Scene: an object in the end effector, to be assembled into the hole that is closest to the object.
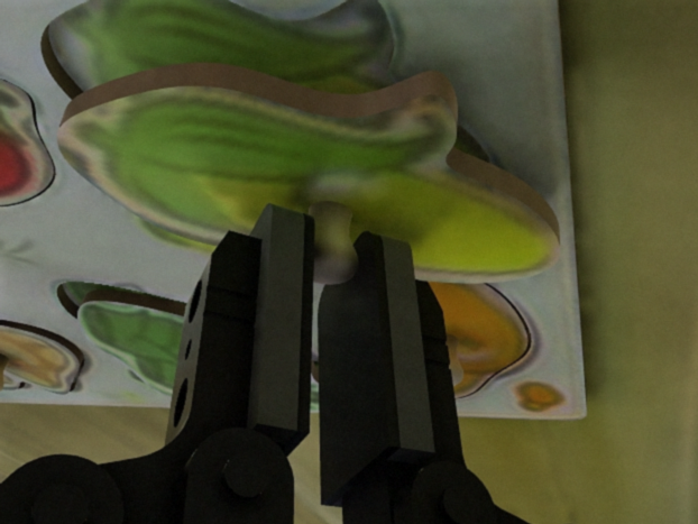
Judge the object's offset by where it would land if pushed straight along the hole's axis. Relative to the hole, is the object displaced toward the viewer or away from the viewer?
Toward the viewer

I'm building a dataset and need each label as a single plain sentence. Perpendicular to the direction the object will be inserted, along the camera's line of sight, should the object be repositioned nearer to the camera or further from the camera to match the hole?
It should be repositioned further from the camera.

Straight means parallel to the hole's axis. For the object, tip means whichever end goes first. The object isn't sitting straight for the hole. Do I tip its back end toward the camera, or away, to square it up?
Toward

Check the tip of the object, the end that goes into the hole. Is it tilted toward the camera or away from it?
Toward the camera

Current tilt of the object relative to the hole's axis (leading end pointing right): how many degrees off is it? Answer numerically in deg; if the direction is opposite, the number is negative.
-5

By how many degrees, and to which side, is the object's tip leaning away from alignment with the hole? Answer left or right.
5 degrees, left

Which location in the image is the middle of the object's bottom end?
[327, 180]

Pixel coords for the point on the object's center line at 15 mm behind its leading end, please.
[316, 263]

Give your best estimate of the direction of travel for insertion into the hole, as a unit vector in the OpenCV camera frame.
[0.15, -0.83, 0.54]

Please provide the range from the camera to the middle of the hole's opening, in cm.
13.3 cm

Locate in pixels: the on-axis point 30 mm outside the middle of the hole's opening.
[238, 264]

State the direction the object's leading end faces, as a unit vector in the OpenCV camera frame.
[0.09, -0.89, 0.44]

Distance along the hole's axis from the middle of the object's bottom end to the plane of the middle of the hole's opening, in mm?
13.5 mm

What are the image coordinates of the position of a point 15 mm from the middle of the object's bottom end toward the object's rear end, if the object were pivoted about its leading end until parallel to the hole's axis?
[309, 257]

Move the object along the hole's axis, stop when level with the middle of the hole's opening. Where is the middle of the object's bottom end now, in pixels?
[341, 120]

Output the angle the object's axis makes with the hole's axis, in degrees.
7°
